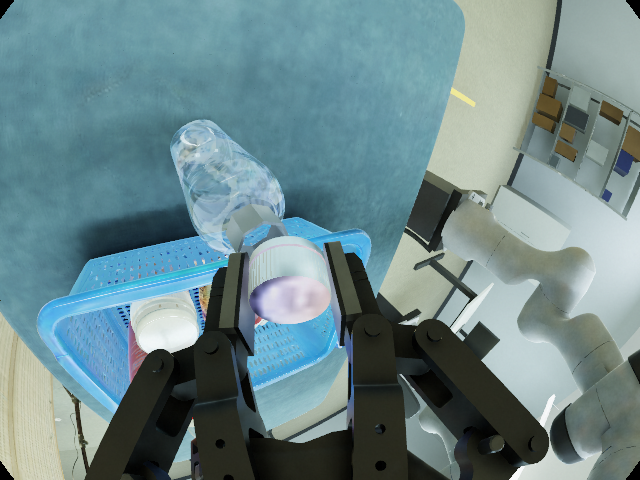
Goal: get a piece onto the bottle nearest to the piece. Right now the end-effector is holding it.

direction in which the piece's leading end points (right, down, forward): [-0.13, -0.65, 0.75]
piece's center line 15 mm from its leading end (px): [289, 293]
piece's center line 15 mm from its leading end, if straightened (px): [305, 288]
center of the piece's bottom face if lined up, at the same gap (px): [279, 267]
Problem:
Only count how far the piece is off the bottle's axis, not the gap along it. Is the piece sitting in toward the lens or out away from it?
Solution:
out
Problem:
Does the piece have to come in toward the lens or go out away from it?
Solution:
in
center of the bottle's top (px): [264, 245]
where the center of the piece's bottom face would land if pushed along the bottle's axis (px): [271, 244]
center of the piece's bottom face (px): [287, 265]
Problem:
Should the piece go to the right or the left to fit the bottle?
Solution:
It should go to the left.
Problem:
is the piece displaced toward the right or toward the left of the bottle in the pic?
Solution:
toward the right
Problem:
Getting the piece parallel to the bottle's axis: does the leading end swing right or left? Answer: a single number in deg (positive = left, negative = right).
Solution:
24
